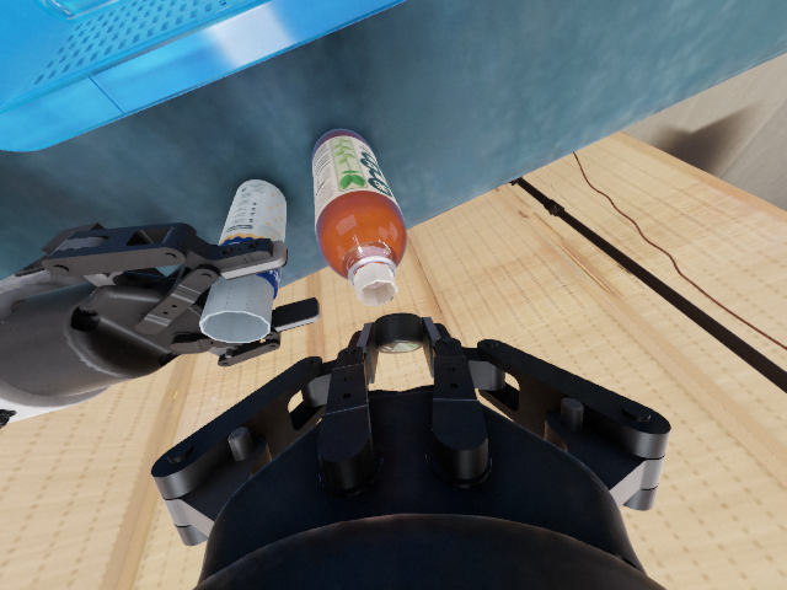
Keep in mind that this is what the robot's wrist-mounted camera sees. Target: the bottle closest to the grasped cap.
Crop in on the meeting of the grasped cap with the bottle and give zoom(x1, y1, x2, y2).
zoom(330, 250, 460, 380)
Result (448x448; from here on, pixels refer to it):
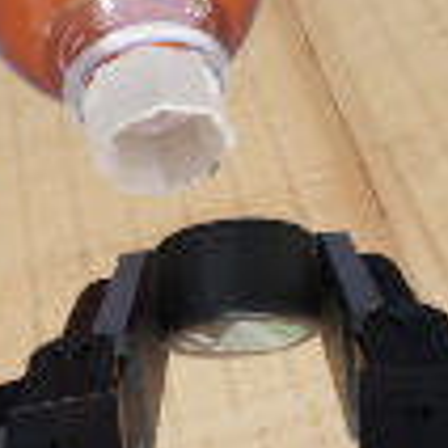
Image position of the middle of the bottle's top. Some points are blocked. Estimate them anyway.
[166, 152]
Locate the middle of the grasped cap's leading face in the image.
[233, 249]
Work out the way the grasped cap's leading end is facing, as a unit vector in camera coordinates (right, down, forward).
[-0.09, -0.88, 0.46]
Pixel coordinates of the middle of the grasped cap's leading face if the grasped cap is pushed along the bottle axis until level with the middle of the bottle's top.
[218, 201]
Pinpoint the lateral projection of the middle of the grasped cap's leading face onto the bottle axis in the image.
[179, 203]
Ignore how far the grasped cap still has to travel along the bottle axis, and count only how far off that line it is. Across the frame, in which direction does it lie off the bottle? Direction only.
right
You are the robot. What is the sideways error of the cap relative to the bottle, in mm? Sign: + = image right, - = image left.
+6.9 mm
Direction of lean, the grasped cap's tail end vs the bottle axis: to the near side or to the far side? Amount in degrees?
far side, 9.3 degrees
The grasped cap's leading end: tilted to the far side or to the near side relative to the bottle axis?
near side
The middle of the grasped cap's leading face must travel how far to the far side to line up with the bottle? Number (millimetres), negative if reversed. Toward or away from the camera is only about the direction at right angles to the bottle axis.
-19.2
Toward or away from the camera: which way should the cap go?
Toward the camera
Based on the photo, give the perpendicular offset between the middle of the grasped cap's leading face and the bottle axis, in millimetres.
20.4 mm
